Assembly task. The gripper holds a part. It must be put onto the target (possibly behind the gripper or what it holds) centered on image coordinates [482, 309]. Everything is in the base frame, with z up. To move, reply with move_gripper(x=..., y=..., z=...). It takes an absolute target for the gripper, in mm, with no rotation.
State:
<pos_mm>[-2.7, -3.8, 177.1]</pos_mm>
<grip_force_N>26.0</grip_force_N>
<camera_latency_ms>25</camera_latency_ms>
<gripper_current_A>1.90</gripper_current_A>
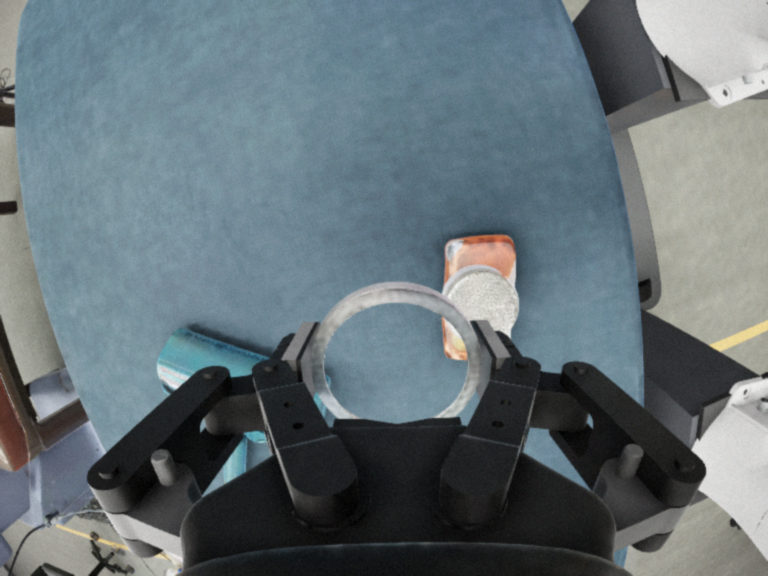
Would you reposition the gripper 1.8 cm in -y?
move_gripper(x=-2.7, y=-21.8, z=177.1)

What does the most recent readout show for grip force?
26.0 N
